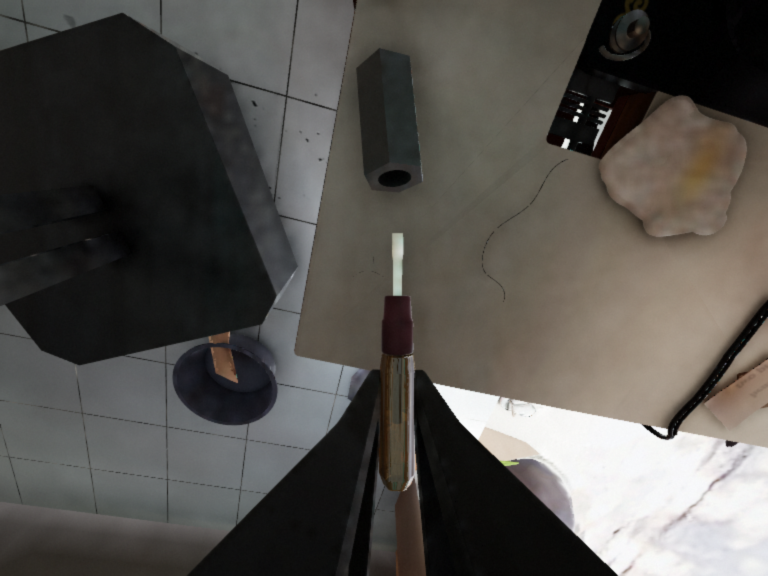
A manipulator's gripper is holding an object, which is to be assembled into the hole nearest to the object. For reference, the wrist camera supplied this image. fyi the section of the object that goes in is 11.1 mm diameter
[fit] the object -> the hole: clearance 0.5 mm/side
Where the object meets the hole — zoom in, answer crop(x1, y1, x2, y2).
crop(280, 140, 510, 370)
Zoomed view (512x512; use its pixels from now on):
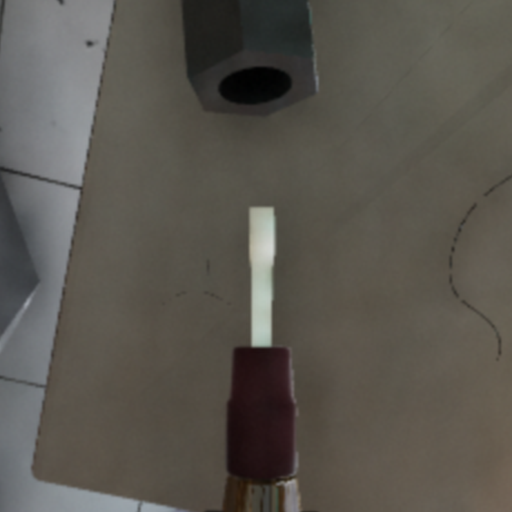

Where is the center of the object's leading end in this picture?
(262, 207)

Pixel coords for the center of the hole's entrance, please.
(255, 86)

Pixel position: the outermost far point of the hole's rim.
(256, 104)

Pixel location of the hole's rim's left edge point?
(218, 90)

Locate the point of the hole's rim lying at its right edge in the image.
(292, 82)

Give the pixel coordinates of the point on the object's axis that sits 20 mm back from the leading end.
(261, 333)

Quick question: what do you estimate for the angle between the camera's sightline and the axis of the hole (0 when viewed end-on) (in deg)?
62

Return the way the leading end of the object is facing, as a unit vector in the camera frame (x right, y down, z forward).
[0.00, -1.00, 0.03]

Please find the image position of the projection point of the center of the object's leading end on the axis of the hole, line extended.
(266, 208)

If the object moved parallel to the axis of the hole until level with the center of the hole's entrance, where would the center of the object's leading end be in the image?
(251, 85)

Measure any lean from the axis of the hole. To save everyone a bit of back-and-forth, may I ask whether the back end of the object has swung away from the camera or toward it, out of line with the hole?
Away

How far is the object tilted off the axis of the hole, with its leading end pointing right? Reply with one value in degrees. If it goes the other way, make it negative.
5

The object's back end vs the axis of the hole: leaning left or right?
Left

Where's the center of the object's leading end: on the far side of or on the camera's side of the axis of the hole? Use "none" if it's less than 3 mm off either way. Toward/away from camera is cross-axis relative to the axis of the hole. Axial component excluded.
none
